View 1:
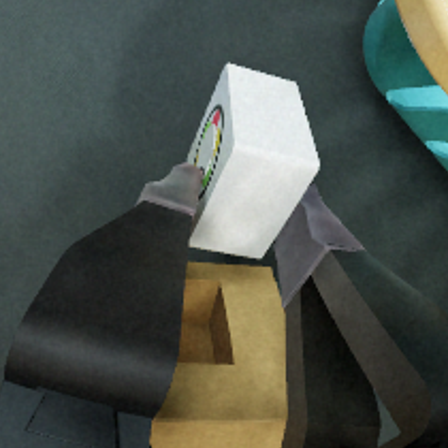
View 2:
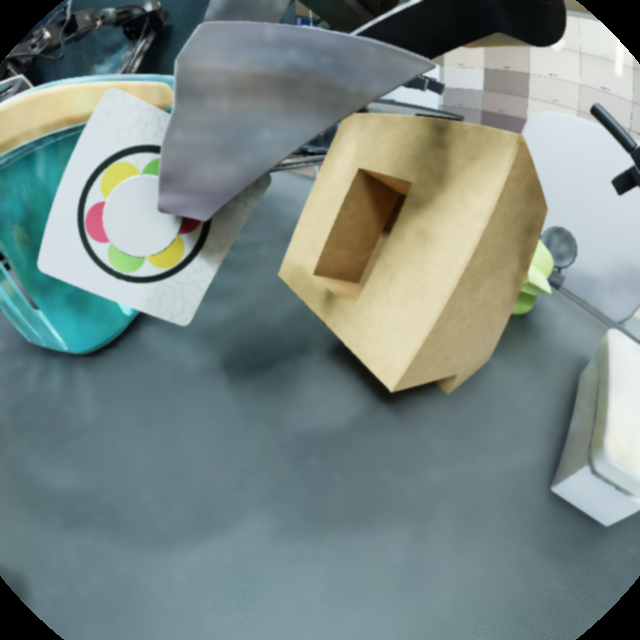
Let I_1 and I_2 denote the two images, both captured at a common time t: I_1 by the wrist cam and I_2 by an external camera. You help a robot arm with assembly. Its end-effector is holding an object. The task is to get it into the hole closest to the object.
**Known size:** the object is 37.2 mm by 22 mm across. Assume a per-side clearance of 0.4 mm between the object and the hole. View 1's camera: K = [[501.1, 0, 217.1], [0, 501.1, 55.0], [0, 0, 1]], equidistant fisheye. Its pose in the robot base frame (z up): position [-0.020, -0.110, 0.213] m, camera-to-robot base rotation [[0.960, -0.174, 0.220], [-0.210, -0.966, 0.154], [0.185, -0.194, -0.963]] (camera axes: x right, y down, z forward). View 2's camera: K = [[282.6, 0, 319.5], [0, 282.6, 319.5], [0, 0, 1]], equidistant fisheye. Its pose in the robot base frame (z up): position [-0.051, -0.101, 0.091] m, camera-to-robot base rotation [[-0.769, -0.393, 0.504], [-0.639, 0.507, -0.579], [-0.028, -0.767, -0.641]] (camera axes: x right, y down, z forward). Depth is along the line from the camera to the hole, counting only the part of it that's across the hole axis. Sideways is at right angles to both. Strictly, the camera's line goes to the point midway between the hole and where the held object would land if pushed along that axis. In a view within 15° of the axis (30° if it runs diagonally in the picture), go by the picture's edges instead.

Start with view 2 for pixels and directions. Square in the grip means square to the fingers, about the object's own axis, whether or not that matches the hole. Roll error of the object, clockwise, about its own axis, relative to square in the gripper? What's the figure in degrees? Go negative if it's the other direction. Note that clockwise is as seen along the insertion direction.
-5
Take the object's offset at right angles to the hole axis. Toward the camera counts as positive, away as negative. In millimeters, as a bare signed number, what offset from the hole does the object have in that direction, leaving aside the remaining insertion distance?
-6
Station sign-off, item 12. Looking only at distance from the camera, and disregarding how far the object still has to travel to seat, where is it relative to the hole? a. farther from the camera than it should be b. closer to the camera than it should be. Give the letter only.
a
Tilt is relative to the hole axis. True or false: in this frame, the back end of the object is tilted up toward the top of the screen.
True
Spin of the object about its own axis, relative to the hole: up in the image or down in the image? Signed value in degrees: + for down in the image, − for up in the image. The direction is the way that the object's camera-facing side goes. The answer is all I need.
1
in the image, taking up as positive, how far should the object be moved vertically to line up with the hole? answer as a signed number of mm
+11 mm
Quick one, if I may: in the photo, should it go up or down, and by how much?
Up, 11 mm
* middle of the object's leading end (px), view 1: (220,206)
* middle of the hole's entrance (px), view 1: (191,317)
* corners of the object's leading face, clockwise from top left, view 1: (187,157), (249,171), (259,261), (185,248)
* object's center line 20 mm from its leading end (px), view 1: (245,158)
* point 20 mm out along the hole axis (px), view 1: (202,271)
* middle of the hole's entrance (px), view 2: (356,233)
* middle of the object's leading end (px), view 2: (219,241)
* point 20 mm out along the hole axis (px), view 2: (299,213)
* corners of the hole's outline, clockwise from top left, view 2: (358,167), (413,182), (353,310), (311,274)
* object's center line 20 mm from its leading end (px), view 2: (144,204)
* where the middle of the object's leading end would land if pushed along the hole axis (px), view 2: (333,264)
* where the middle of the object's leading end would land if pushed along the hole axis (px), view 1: (200,293)
